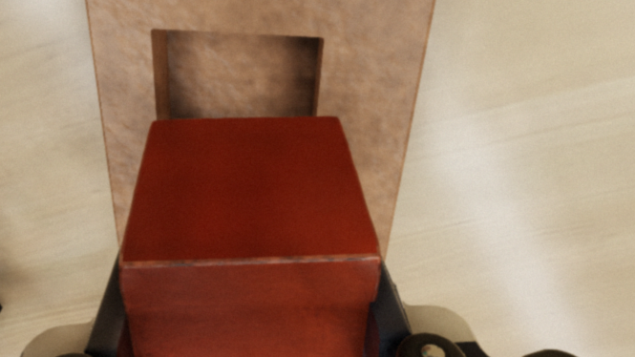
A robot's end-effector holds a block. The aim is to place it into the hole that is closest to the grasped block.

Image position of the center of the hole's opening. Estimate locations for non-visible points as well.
(236, 107)

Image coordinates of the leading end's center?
(246, 189)

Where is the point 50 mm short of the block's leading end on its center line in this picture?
(249, 343)

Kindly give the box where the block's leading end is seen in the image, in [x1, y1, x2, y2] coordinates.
[149, 114, 339, 254]

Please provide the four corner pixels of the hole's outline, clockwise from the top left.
(149, 28), (324, 37), (311, 176), (160, 167)

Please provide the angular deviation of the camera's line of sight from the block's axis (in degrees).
39 degrees

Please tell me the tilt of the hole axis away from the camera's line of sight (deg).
31 degrees

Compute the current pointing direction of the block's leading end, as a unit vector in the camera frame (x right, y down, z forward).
[-0.06, -0.50, 0.87]

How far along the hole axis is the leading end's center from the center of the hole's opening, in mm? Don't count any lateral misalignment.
25 mm

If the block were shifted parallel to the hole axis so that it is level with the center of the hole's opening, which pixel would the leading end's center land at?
(253, 141)

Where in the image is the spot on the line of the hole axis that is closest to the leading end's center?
(227, 151)

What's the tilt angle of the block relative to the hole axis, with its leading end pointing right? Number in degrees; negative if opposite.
-6

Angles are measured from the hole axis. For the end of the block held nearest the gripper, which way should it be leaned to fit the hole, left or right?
left

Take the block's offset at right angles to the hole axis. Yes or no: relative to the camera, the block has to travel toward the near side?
Yes

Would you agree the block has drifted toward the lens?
No

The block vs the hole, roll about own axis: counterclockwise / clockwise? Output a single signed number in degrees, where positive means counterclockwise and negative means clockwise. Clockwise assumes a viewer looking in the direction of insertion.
2

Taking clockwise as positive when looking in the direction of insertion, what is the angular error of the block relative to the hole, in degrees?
-2°
